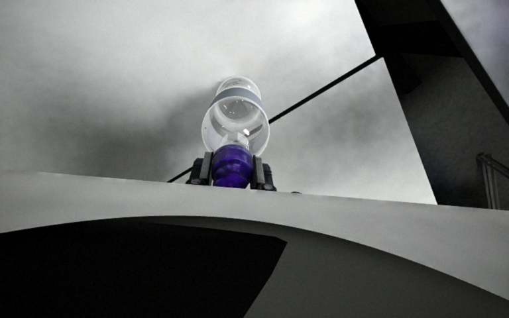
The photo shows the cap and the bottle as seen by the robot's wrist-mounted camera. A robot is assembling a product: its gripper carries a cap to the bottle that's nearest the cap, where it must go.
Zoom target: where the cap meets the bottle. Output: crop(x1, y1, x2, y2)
crop(170, 120, 270, 220)
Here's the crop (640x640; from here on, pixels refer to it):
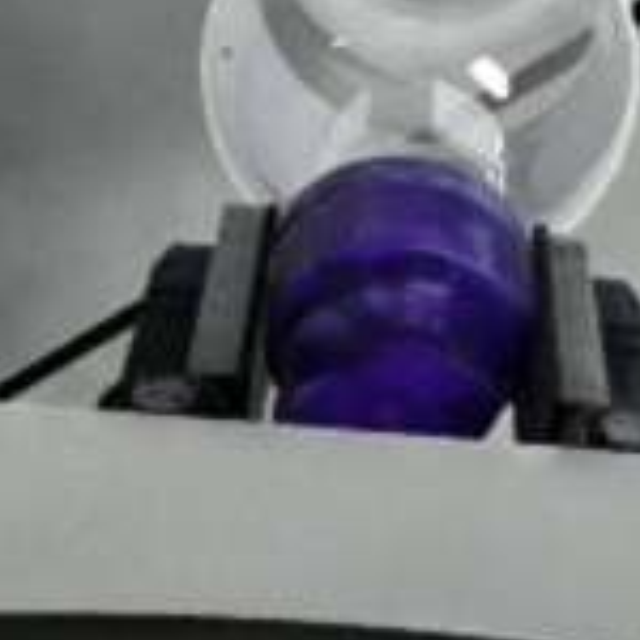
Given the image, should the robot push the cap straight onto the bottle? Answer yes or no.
No. Tilt the cap's rear end 12° toward the viewer, pivoting on its leading end. Shift the cap 4 mm away from the viewer. Then slide it straight on.
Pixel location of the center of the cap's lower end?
(402, 265)
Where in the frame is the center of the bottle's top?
(408, 214)
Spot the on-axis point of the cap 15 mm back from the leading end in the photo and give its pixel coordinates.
(398, 344)
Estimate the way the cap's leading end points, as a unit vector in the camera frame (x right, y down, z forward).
[-0.03, -0.60, 0.80]
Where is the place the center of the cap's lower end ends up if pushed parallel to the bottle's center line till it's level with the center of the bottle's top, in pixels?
(409, 184)
